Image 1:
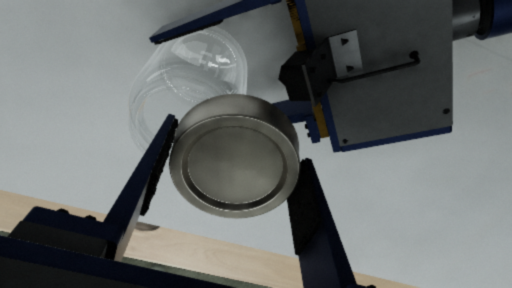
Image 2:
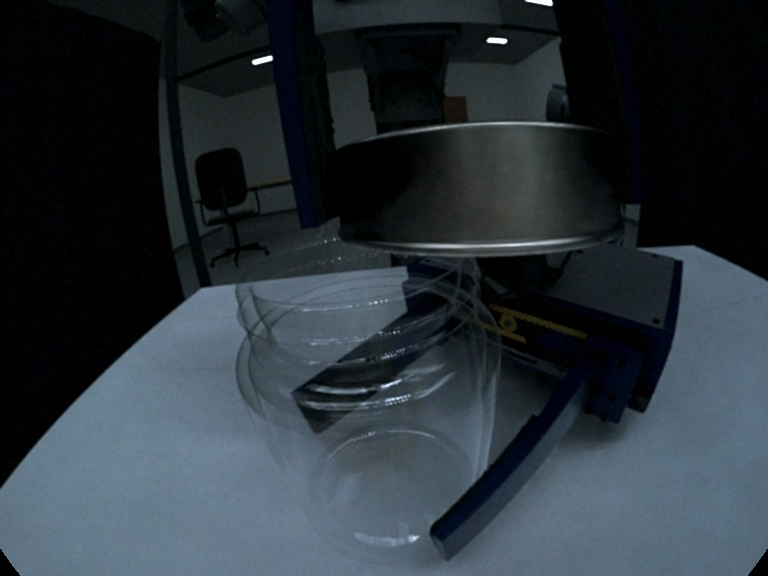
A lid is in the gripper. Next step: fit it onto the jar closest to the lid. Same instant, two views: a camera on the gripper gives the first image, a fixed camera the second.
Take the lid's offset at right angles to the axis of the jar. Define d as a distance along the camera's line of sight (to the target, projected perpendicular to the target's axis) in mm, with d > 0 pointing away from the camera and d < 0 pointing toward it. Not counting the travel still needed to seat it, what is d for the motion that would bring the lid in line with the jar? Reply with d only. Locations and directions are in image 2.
-6
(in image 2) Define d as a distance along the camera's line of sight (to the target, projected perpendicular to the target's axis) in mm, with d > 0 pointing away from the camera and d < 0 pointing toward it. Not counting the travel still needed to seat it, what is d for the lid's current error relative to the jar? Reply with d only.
6
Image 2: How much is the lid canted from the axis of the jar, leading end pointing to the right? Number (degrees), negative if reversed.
1
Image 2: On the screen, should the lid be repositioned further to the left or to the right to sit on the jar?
It should be repositioned further to the left.
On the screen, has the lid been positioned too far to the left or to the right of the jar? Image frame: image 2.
It has been positioned too far to the right.
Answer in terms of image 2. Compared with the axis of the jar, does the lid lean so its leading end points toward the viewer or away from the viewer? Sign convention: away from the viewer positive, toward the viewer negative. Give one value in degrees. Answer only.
-1
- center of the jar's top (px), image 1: [180, 132]
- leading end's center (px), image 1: [236, 150]
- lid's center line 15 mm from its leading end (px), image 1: [235, 166]
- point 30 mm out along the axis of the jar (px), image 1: [170, 164]
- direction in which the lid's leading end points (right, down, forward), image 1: [-0.01, -0.54, 0.84]
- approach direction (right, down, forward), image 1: [-0.01, -0.57, 0.82]
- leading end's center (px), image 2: [480, 218]
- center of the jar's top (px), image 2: [353, 255]
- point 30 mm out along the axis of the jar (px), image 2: [337, 135]
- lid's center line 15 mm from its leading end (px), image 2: [476, 161]
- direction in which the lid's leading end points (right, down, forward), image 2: [0.12, 0.93, 0.35]
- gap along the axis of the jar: 6 mm
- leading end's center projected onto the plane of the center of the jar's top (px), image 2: [481, 241]
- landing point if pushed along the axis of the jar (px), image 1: [236, 145]
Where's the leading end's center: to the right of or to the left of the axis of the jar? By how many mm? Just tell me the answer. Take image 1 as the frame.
34 mm right
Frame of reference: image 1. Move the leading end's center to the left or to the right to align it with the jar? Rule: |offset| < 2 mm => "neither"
left
